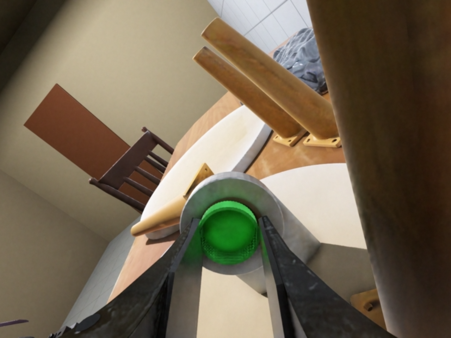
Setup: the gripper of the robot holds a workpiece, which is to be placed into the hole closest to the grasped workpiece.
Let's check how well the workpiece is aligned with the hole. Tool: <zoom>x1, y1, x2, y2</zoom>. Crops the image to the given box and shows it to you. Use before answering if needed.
<zoom>180, 160, 310, 290</zoom>
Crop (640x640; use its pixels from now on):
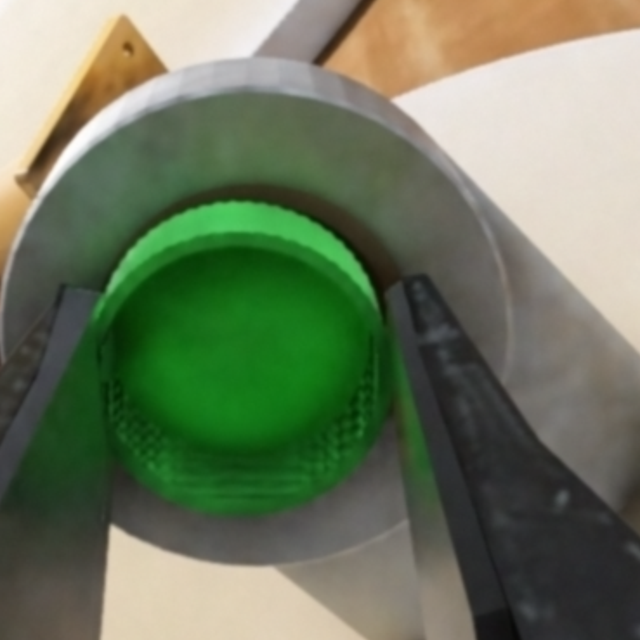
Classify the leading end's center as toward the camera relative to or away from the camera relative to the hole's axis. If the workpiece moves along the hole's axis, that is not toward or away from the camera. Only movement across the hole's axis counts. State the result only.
toward
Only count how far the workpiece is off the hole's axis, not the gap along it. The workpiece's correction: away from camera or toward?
Away from the camera.
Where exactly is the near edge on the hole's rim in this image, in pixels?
[255, 204]
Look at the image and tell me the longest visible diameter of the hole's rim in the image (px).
279
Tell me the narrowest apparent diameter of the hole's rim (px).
260
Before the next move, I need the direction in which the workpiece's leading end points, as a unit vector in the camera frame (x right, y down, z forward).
[0.02, -0.20, 0.98]
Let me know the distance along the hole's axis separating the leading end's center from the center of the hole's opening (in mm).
3.3
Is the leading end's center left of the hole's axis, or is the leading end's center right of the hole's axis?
left
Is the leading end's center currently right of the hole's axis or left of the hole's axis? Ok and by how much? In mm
1.6 mm left
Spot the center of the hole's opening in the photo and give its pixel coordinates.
[253, 337]
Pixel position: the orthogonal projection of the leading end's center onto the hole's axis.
[253, 349]
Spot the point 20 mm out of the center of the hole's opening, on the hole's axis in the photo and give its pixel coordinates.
[254, 419]
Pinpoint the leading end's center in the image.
[239, 329]
